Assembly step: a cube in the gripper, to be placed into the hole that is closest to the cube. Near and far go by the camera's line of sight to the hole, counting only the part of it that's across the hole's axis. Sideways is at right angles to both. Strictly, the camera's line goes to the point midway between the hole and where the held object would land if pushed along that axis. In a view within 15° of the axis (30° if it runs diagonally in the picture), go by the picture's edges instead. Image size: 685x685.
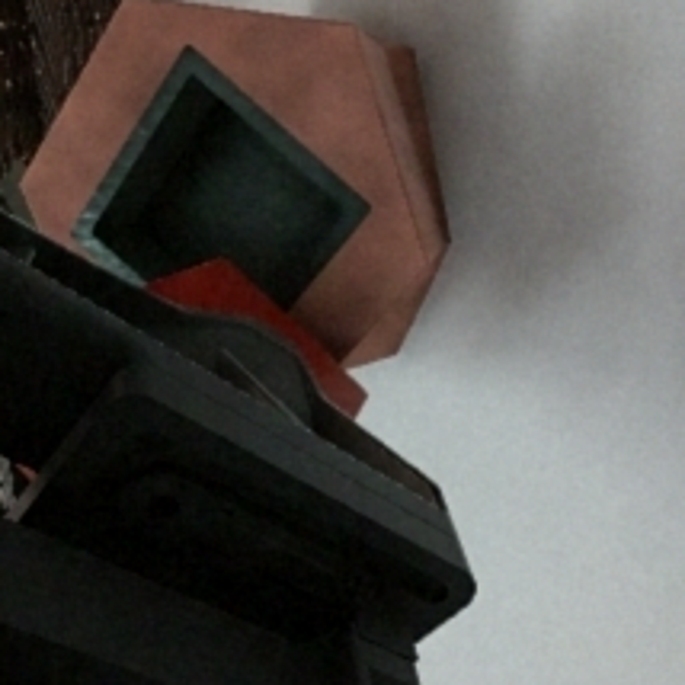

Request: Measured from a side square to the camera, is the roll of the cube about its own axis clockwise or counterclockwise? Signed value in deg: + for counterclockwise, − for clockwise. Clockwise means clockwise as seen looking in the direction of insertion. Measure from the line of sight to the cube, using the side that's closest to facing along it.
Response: 6
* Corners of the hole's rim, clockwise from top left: (191, 72), (346, 210), (227, 356), (89, 232)
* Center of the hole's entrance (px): (210, 222)
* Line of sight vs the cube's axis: 27 degrees
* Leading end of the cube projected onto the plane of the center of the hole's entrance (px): (249, 380)
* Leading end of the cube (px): (237, 391)
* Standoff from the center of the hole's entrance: 10 mm
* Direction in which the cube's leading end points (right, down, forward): [0.30, -0.31, 0.90]
